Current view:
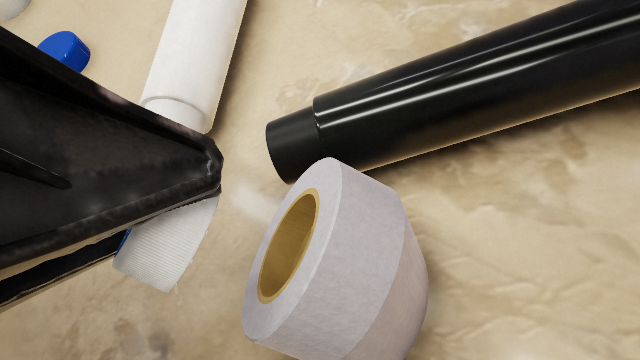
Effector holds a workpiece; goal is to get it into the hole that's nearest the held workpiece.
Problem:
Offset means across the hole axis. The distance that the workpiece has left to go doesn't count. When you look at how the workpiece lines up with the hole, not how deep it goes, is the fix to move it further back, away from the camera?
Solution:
Yes
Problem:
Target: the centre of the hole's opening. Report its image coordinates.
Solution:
[286, 244]
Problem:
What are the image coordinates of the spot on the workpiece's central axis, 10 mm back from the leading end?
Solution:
[158, 221]
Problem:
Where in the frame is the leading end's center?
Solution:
[193, 238]
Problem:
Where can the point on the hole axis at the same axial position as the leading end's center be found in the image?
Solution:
[206, 207]
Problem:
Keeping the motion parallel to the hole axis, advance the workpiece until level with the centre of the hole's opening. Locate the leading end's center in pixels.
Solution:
[276, 274]
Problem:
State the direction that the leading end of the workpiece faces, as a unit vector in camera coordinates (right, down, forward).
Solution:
[0.84, 0.46, 0.30]
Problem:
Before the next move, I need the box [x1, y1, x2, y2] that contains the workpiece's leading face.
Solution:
[165, 186, 222, 293]
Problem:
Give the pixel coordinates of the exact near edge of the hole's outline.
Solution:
[304, 250]
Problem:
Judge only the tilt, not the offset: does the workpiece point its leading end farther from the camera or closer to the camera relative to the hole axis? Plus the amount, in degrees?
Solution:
0°
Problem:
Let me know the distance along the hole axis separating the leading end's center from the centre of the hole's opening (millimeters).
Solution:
24.6
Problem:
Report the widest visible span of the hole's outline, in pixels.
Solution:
113
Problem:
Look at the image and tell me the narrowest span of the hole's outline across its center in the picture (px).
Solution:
33
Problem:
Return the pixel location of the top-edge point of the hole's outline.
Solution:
[309, 193]
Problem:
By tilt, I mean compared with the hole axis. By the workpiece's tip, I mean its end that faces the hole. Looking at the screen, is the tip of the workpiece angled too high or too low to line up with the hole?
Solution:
Too low
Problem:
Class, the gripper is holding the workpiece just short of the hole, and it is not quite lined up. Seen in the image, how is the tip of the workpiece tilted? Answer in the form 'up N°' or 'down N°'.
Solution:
down 2°
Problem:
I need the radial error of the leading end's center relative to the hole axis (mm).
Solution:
9.0
